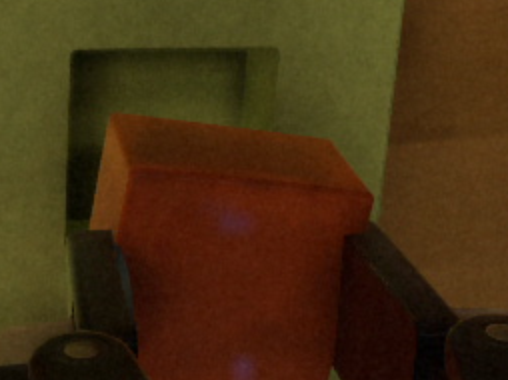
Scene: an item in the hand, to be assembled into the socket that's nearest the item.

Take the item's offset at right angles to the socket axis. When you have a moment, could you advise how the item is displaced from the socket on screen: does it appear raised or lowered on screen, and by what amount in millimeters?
Lowered, 9 mm
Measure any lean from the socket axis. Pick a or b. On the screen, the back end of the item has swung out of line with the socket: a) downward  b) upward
a
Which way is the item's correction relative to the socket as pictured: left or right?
Left
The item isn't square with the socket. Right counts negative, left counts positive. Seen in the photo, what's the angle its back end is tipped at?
7°
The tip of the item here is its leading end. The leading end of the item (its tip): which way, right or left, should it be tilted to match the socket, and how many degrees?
Left, 7°
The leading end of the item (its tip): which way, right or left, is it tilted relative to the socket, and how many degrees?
Right, 7°
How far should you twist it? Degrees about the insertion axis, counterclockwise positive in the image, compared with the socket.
+7
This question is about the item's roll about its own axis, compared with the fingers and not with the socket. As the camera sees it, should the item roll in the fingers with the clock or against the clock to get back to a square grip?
against the clock
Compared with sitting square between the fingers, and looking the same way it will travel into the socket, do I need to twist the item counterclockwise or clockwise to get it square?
counterclockwise
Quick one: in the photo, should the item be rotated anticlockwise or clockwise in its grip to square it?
It should be rotated anticlockwise in its grip.
